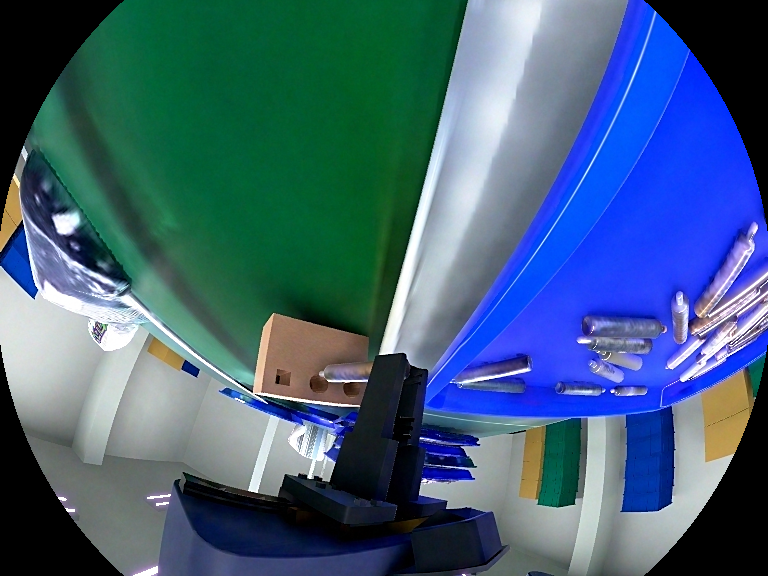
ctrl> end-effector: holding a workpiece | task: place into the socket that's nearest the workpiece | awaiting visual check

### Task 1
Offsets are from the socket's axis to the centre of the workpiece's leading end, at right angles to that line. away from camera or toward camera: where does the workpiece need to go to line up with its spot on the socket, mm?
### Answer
toward camera, 2.5 mm

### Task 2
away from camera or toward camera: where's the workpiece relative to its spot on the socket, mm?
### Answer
away from camera, 2.5 mm

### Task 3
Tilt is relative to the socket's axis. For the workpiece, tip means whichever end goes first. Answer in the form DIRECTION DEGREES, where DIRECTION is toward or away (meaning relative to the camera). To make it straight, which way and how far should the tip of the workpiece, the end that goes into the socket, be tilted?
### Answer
away 14

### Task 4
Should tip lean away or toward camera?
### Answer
away

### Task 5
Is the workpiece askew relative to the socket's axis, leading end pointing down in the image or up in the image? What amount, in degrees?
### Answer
Up, 7°

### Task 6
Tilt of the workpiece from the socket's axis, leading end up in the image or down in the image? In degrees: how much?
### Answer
Up, 7°
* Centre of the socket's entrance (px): (319, 383)
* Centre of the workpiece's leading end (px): (320, 373)
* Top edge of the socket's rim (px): (316, 373)
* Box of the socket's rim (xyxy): [309, 373, 328, 393]
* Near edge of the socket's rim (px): (309, 385)
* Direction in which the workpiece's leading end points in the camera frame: [-0.77, 0.25, 0.59]
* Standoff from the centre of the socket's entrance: 0.5 mm
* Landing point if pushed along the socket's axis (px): (320, 373)
